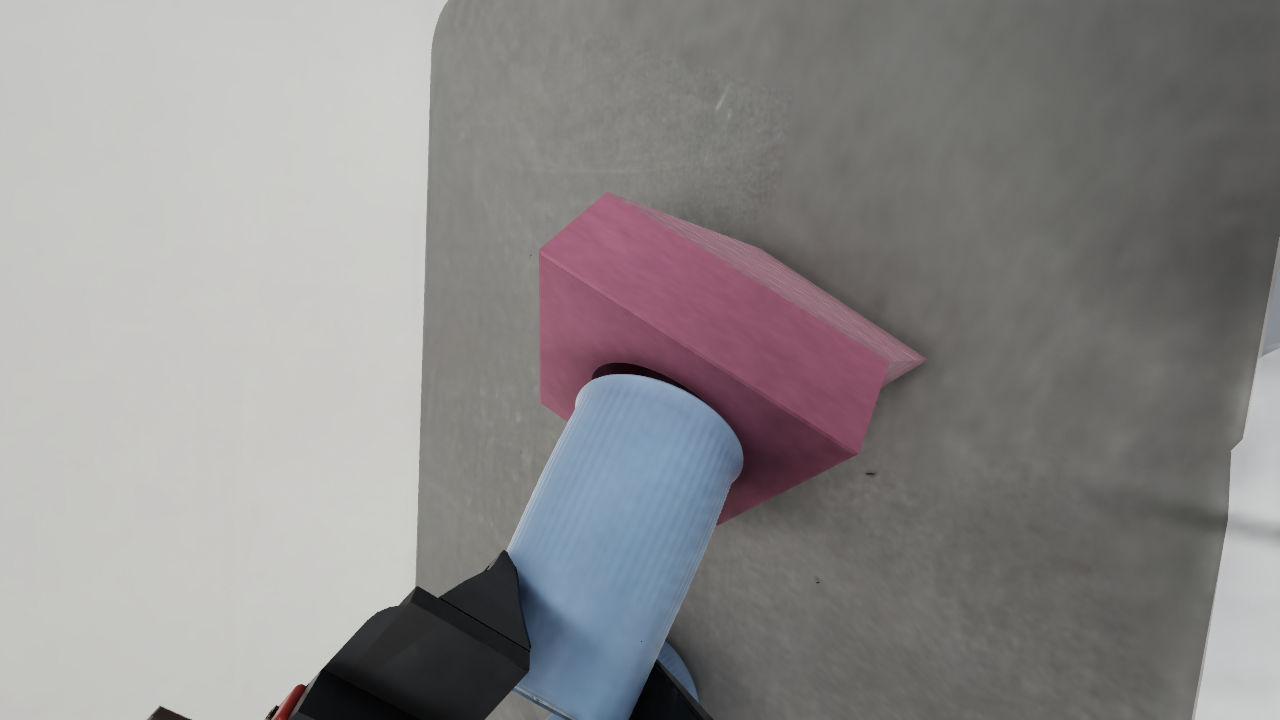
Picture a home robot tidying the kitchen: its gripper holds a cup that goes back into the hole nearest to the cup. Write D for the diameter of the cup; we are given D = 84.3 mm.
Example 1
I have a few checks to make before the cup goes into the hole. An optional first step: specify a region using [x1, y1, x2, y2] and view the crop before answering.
[370, 130, 960, 720]
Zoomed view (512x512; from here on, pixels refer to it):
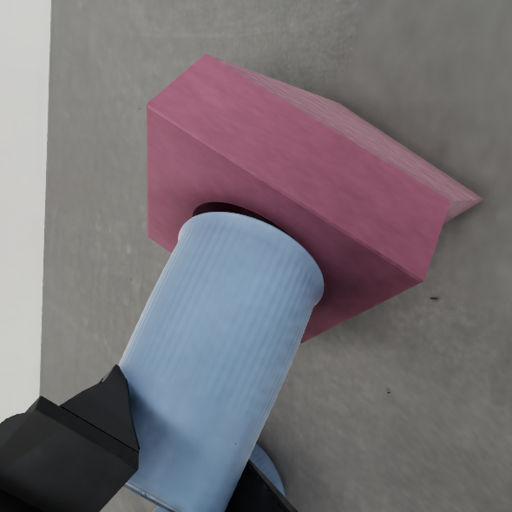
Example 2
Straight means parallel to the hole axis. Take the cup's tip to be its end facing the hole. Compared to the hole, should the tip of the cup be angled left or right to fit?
Right.
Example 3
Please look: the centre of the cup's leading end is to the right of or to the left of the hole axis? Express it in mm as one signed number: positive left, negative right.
-0.4
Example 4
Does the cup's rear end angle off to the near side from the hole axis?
Yes
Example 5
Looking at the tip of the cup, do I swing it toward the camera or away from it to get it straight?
Toward
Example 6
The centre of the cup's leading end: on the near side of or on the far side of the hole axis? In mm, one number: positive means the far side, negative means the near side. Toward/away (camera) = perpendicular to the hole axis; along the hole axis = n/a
-5.5
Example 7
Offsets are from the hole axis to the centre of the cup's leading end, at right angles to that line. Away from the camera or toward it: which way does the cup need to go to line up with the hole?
away
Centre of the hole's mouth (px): x=253, y=256
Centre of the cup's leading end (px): x=247, y=266
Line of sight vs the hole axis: 64 degrees
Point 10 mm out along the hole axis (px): x=244, y=270
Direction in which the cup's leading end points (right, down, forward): [0.37, -0.67, 0.64]
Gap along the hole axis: 9.3 mm
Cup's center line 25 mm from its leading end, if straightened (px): x=223, y=303
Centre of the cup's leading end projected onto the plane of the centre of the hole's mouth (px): x=256, y=253
